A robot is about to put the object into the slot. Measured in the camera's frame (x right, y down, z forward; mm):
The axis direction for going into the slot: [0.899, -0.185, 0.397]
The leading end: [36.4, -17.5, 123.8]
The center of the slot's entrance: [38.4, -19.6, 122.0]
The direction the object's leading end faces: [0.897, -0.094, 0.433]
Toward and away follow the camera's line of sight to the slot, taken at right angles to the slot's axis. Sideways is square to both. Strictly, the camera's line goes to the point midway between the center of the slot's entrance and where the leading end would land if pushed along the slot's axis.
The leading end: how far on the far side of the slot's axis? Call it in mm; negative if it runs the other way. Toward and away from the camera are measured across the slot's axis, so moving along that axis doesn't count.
2.3
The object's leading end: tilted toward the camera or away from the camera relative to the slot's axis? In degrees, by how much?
away, 2 degrees
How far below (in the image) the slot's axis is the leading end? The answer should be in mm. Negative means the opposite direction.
2.0
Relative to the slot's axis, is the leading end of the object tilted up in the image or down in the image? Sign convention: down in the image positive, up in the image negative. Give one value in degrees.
5
